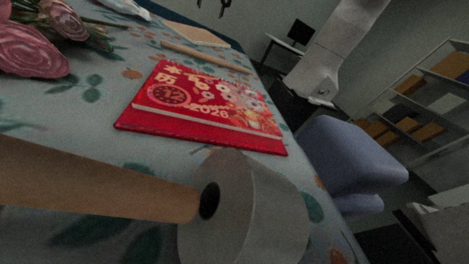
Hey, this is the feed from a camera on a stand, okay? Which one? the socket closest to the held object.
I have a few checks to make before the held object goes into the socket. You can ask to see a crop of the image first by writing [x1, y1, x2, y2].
[40, 74, 230, 264]
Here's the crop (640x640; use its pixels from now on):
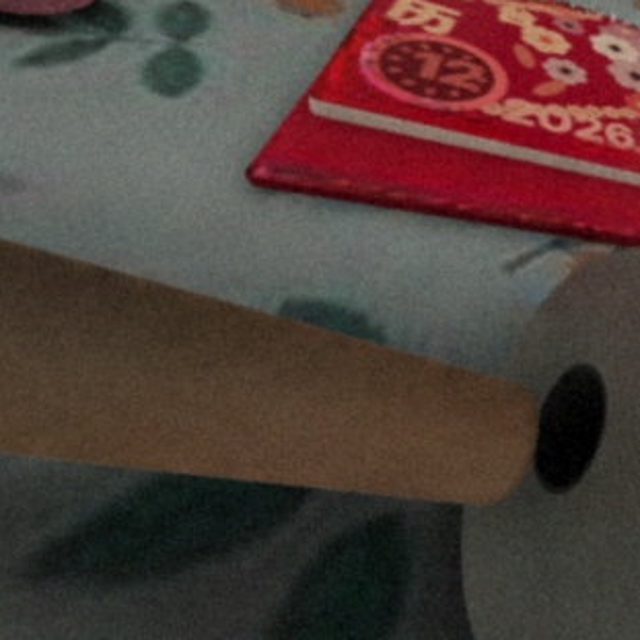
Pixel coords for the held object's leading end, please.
x=523, y=445
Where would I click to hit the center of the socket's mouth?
x=568, y=424
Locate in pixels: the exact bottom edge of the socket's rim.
x=551, y=487
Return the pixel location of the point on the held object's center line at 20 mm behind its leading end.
x=383, y=417
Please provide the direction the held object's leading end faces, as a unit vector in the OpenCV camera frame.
[0.70, 0.46, 0.54]
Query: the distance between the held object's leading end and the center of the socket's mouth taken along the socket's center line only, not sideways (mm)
6.1
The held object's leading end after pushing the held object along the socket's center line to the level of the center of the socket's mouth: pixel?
x=557, y=452
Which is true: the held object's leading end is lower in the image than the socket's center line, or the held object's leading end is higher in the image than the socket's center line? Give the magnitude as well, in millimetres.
4.0 mm lower
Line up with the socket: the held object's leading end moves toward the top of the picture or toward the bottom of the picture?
Up
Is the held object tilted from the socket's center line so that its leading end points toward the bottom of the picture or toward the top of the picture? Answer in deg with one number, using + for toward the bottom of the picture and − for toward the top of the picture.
0
